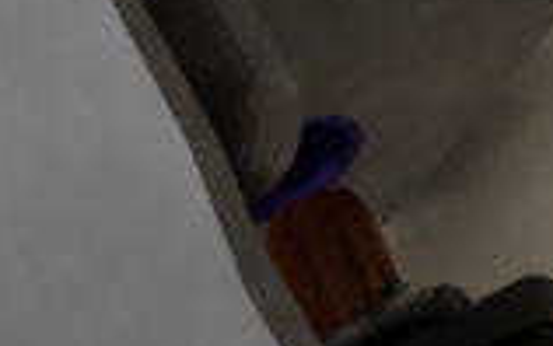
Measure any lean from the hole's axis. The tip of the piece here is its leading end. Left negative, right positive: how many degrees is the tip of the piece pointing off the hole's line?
7°
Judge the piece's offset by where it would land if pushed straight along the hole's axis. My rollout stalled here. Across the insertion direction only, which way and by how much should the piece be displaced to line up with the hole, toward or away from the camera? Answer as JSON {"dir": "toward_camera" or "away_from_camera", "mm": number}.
{"dir": "toward_camera", "mm": 4}
